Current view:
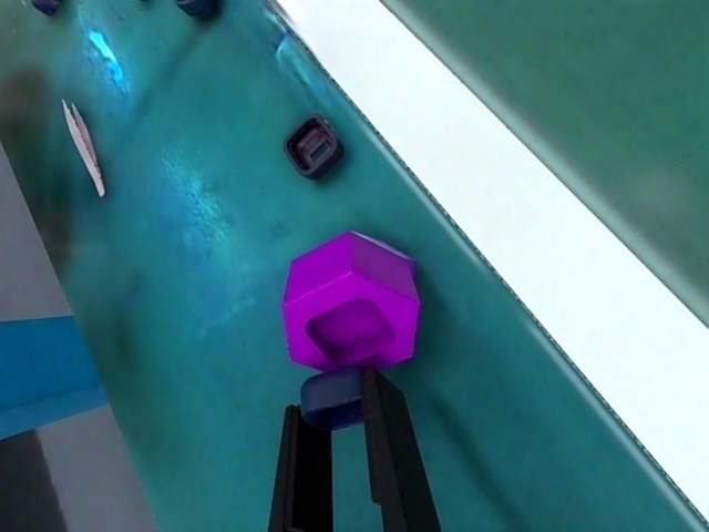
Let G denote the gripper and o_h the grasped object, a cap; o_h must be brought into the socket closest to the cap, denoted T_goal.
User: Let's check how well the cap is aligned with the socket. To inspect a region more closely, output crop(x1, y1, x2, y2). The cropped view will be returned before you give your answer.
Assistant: crop(270, 220, 470, 420)
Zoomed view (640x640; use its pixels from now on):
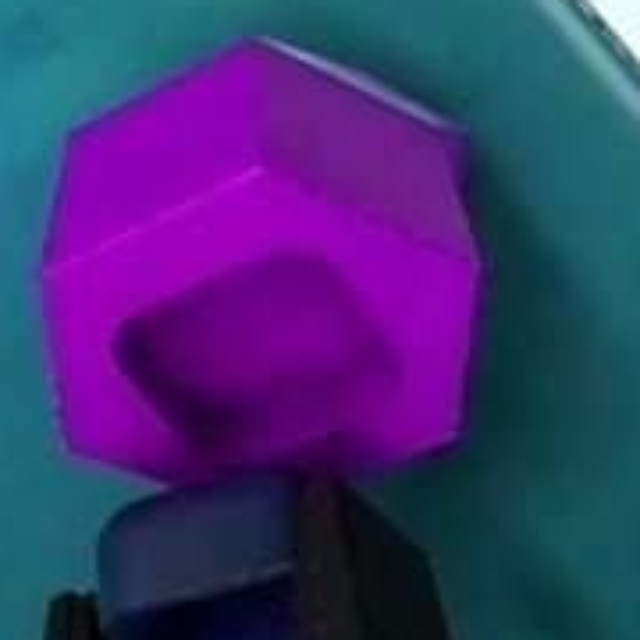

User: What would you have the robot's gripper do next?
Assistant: Swing the cap's tail end 7.8 degrees left and 14.1 degrees to the near side, pivoting on its leading end. Twist it 14.2 degrees counterclockwise, as seen from its tail end. Shift the cap 5 mm right and 21 mm to the near side. Then guide it straight in.

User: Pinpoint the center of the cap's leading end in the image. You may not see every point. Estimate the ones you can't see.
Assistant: x=224, y=509

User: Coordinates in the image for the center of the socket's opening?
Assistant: x=261, y=365

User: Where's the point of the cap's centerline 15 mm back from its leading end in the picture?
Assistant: x=242, y=622

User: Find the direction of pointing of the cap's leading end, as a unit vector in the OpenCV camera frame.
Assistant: [-0.18, -0.73, 0.66]

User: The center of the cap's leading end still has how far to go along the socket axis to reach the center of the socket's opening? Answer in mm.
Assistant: 6 mm

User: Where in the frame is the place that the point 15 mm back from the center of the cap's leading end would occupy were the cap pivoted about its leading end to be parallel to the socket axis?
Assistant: x=225, y=611

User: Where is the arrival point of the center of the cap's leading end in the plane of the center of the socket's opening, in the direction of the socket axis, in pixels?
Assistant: x=224, y=475
